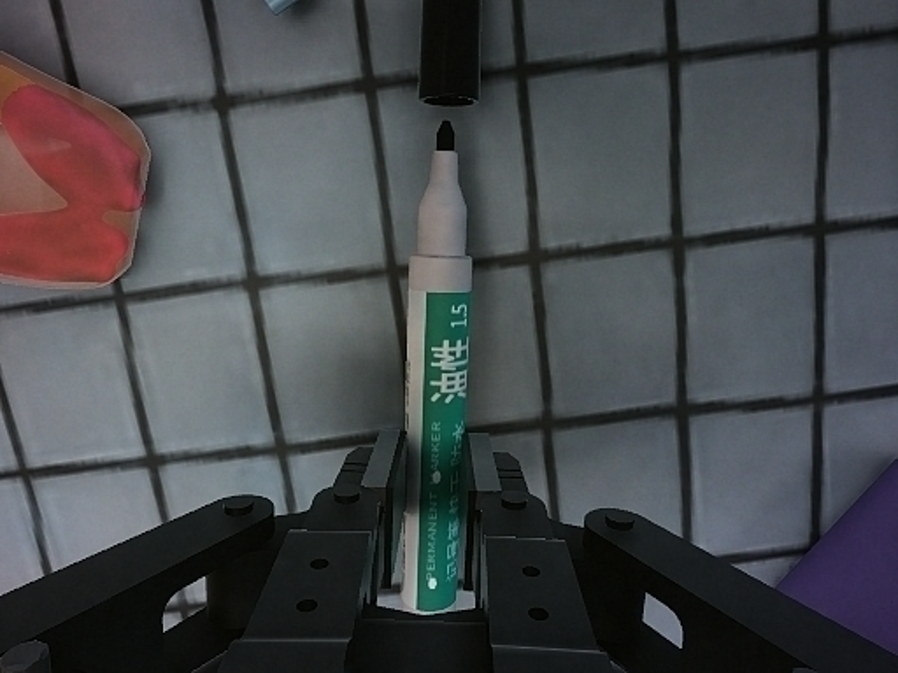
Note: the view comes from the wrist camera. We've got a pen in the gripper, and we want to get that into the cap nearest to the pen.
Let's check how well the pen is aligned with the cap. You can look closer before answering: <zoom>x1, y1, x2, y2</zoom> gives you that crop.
<zoom>330, 50, 520, 240</zoom>
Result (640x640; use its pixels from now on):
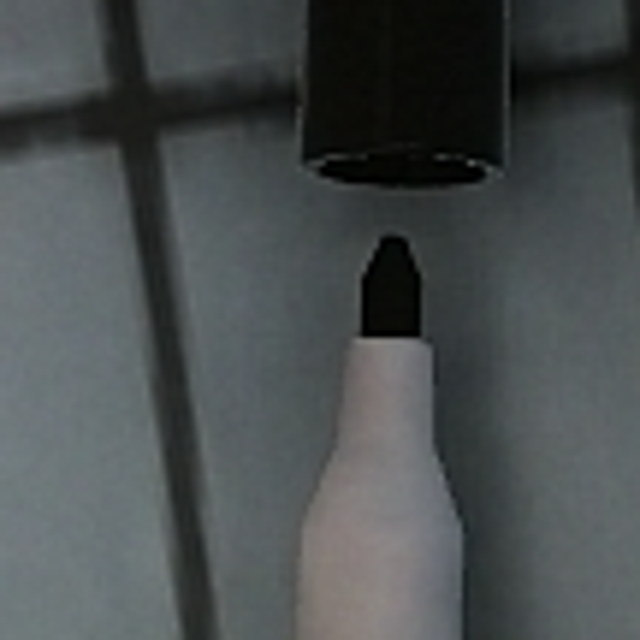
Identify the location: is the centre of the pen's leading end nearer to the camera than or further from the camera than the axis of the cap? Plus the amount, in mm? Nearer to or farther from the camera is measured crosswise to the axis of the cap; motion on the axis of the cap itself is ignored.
Unclear from this view: somewhere between 13.0 mm nearer and 3.0 mm nearer. I'd look again from closer, or from another side.
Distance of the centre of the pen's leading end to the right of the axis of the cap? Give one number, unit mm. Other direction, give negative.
-0.5
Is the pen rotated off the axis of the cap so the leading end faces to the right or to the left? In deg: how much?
right, 1°
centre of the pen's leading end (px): (393, 236)
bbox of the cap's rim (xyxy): [320, 155, 484, 186]
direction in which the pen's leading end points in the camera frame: [0.04, -0.98, -0.18]
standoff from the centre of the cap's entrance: 5.5 mm
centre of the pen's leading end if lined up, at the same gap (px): (399, 252)
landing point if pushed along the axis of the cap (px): (395, 151)
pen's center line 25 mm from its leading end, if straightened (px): (383, 603)
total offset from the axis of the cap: 7.6 mm
